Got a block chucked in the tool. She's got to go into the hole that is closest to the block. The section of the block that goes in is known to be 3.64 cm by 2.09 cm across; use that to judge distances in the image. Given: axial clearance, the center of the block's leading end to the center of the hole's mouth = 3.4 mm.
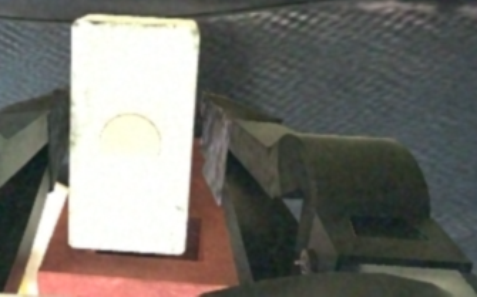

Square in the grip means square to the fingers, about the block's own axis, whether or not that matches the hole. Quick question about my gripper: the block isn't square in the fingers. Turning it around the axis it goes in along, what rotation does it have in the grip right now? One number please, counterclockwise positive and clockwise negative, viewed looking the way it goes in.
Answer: -4°
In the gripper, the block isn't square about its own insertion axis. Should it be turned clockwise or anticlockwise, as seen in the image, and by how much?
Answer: anticlockwise, 4°
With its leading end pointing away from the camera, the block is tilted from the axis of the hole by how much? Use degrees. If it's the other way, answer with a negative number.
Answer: -8
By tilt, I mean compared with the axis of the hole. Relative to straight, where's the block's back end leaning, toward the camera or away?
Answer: It's leaning away from the camera.
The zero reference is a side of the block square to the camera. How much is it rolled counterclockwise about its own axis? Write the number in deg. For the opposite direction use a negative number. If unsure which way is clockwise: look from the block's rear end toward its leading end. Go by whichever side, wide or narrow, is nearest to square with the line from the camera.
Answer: -5
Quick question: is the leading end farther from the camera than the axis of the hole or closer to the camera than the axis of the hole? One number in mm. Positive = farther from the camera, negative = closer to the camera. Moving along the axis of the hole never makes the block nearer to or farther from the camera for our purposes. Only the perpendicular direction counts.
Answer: -4.9
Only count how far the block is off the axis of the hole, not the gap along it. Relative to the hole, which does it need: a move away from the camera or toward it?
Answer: away
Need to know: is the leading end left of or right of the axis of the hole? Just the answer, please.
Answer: left
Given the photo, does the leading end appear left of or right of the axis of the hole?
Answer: left
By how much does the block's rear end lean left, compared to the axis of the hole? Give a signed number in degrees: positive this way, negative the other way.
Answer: 0
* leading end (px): (129, 234)
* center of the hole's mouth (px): (146, 234)
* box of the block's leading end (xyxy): [68, 215, 184, 256]
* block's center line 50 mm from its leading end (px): (133, 85)
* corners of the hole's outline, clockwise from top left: (96, 210), (201, 218), (204, 261), (84, 252)
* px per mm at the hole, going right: 3.0
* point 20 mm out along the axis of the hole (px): (148, 183)
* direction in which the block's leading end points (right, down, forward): [-0.03, 0.98, 0.19]
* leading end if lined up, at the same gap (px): (146, 225)
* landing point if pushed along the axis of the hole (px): (129, 243)
